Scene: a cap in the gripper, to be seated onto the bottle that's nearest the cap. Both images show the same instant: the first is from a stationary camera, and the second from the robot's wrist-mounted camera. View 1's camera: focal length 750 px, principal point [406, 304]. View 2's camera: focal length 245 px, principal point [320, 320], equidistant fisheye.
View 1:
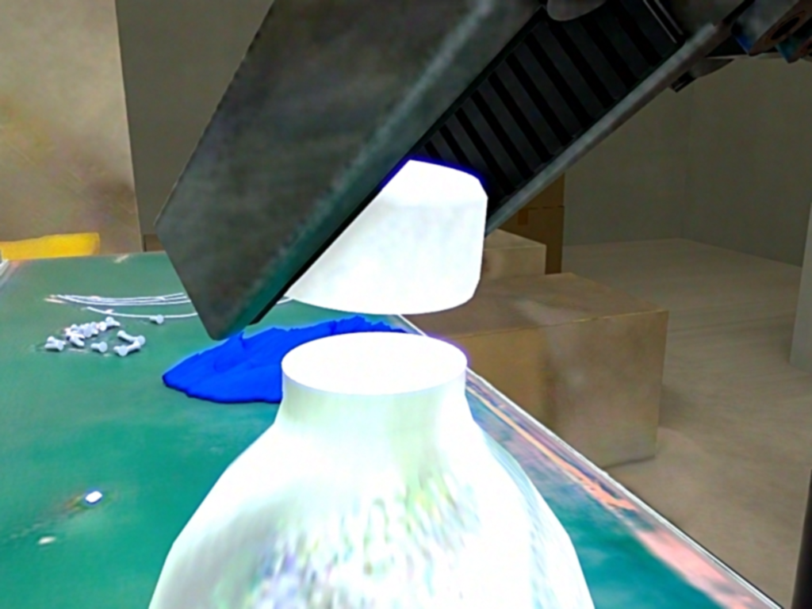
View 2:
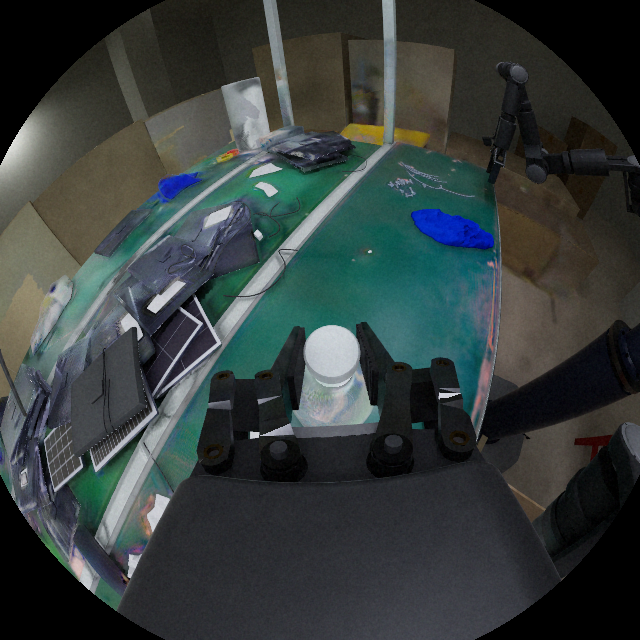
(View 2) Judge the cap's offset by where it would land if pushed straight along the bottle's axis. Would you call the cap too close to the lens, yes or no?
No
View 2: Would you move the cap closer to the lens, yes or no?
Yes
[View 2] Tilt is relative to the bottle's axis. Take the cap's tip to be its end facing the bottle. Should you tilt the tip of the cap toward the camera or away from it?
toward
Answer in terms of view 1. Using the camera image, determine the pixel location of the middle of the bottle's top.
[374, 359]
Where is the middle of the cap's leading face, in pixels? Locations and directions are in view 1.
[366, 276]
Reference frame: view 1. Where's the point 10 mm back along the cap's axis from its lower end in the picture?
[371, 215]
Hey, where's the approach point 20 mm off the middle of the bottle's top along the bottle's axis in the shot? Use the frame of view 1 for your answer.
[372, 239]
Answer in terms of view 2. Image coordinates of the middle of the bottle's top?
[332, 367]
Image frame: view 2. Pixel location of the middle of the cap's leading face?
[332, 358]
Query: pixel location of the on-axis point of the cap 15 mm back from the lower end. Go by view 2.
[331, 351]
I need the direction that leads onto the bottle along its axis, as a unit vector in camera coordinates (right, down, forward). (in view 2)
[0.08, 0.51, 0.86]
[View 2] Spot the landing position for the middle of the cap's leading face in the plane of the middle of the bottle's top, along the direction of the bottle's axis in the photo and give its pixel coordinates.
[332, 365]
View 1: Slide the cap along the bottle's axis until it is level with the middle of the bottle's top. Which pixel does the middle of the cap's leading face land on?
[367, 357]
